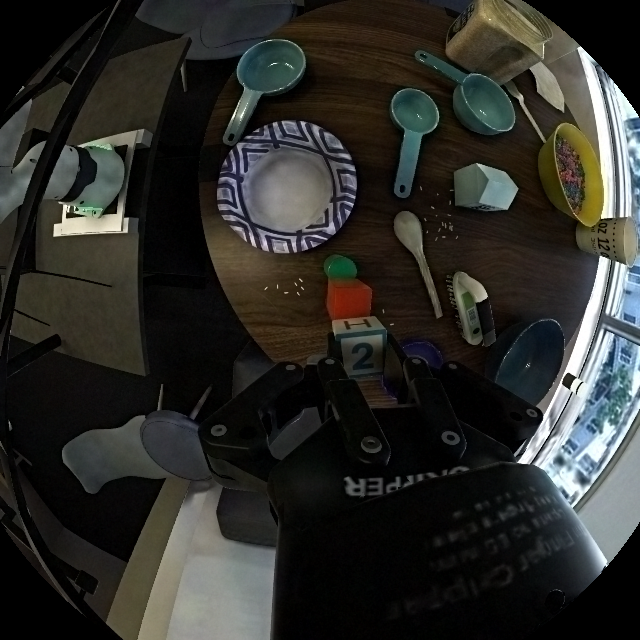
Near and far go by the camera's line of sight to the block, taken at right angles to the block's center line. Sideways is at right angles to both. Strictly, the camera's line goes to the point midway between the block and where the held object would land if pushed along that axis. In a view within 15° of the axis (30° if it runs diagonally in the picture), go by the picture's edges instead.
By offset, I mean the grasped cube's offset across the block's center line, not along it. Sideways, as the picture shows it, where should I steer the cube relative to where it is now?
Further right

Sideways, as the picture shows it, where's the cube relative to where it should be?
Too far left

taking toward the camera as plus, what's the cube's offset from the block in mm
-12.9 mm

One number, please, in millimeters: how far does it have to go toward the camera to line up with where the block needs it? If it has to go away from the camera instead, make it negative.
+12.9 mm

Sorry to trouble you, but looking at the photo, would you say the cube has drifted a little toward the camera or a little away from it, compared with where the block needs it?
away

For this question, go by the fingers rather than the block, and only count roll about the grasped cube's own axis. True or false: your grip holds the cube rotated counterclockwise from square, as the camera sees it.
True

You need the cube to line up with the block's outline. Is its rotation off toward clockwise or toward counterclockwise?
It's off toward counterclockwise.
